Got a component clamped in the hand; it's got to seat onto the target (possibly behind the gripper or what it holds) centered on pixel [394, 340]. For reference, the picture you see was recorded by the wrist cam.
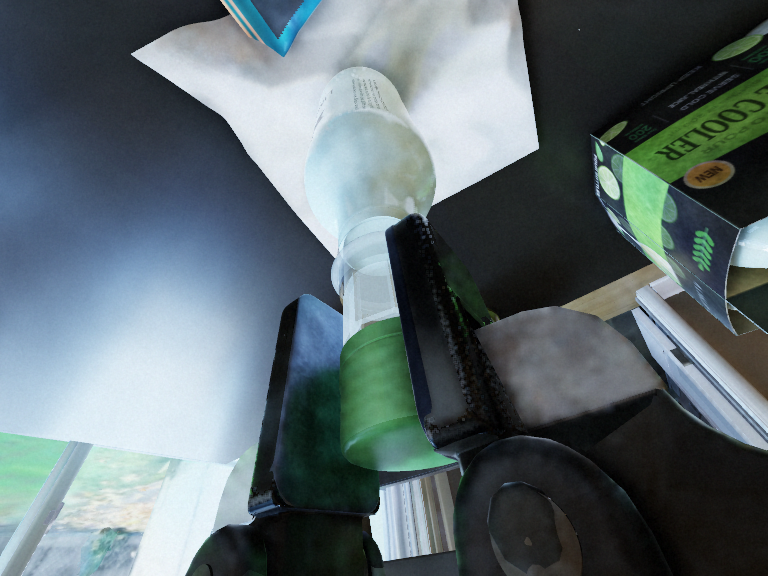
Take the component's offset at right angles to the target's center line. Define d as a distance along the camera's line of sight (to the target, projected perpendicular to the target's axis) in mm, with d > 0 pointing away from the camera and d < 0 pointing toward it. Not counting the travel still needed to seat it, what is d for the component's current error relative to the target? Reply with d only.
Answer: 2
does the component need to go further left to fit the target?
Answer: yes
